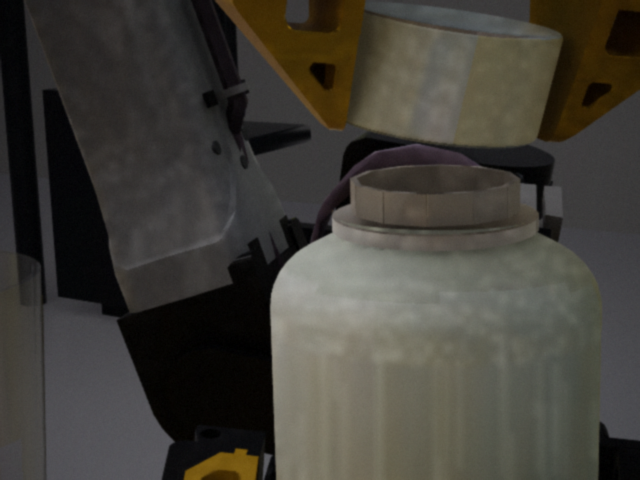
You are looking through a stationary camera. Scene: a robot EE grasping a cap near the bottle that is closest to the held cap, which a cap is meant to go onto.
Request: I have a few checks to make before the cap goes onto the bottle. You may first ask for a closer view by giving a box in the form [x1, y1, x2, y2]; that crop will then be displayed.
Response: [300, 0, 620, 320]
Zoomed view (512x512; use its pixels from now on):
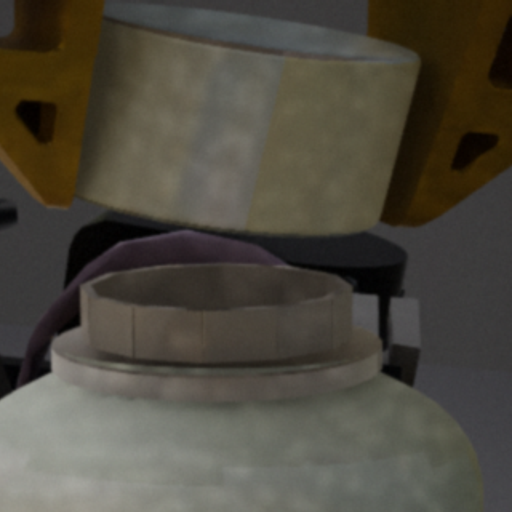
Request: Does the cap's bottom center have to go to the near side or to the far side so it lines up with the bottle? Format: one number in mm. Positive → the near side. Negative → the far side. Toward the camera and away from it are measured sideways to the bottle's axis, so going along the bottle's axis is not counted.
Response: 0
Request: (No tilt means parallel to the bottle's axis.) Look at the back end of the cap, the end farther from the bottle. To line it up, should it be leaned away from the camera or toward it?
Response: Away
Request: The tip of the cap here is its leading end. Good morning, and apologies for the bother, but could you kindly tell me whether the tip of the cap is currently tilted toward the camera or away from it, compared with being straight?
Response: Away
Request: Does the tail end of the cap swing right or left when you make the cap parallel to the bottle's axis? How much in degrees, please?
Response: left, 10°
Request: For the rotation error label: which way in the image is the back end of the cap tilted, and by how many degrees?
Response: Right, 10°
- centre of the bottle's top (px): (212, 285)
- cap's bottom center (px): (212, 203)
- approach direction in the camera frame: [0.03, 0.97, 0.22]
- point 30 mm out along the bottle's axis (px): (211, 58)
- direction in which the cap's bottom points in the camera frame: [-0.14, 0.95, 0.27]
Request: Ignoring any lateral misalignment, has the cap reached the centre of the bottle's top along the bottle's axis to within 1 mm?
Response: no
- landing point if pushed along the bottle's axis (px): (213, 285)
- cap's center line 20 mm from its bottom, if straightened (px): (211, 50)
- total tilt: 10°
